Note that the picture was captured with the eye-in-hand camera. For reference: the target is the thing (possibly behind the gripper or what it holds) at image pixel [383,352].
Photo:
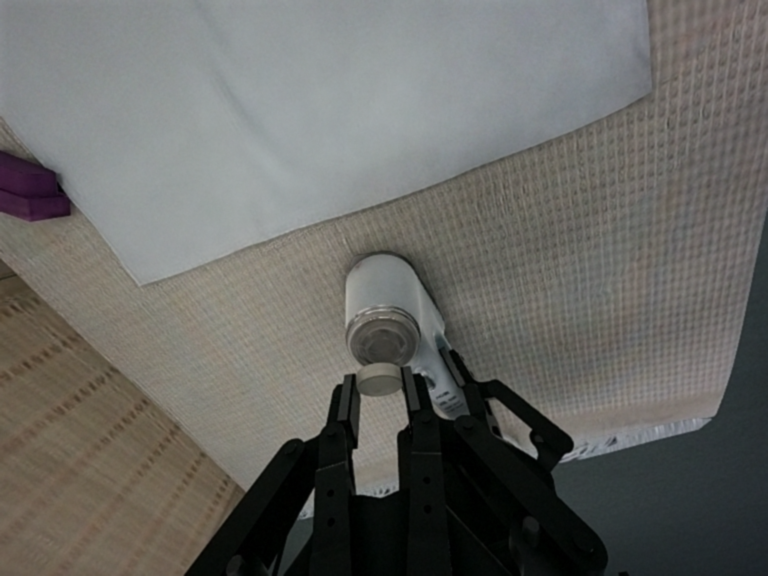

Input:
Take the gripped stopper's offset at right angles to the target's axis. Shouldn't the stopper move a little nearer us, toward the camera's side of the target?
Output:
Yes
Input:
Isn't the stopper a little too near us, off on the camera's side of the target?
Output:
No
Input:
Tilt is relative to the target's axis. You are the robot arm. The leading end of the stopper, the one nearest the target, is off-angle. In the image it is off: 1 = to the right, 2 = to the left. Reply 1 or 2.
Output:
2
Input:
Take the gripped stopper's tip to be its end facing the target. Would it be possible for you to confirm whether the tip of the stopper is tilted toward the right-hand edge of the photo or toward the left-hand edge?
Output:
It is tilted toward the left-hand edge.
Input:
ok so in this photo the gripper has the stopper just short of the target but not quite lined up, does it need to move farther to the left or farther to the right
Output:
farther to the right
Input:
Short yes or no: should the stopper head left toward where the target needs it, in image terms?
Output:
No
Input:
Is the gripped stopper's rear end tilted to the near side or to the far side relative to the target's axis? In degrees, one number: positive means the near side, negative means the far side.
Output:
-19
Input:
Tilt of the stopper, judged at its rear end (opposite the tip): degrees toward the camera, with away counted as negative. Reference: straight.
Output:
-19°
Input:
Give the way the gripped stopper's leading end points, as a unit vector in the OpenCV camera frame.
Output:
[-0.10, -0.69, 0.72]
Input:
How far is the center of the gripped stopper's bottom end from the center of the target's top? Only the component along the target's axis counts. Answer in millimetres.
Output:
12.6 mm
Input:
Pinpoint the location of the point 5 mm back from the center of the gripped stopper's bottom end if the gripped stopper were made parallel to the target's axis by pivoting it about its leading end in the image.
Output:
(378, 380)
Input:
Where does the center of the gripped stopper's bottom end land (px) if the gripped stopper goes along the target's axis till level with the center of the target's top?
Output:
(379, 361)
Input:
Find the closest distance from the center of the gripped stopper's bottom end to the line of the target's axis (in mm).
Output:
9.0 mm
